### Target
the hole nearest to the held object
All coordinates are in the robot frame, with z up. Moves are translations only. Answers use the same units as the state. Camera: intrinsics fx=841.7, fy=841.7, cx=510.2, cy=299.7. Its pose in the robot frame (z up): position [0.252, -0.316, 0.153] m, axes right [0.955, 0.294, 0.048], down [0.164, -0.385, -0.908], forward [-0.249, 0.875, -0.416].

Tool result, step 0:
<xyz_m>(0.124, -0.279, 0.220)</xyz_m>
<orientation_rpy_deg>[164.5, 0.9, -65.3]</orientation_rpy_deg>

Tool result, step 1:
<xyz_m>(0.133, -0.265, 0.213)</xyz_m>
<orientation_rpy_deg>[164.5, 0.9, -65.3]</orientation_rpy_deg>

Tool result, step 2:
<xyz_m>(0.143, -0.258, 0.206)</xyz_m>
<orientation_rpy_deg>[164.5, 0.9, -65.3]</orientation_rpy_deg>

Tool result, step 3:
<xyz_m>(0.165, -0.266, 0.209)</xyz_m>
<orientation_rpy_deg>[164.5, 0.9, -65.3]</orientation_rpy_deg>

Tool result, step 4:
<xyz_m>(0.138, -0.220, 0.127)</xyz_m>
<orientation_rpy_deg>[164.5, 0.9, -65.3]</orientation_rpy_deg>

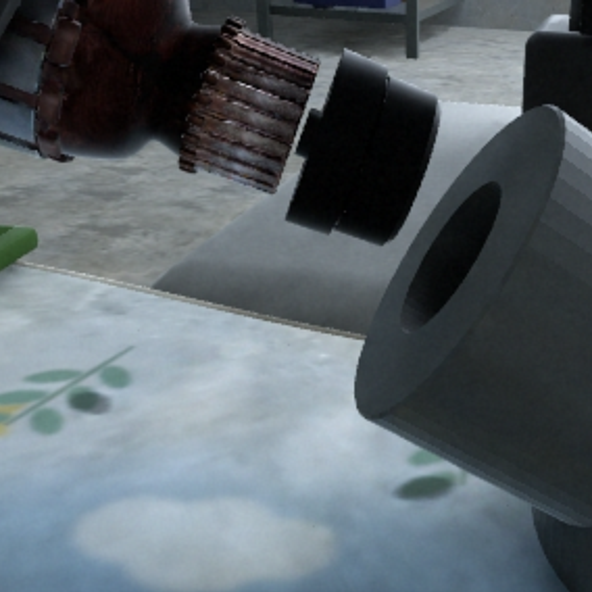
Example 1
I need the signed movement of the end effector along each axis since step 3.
(-0.027, 0.046, -0.082)
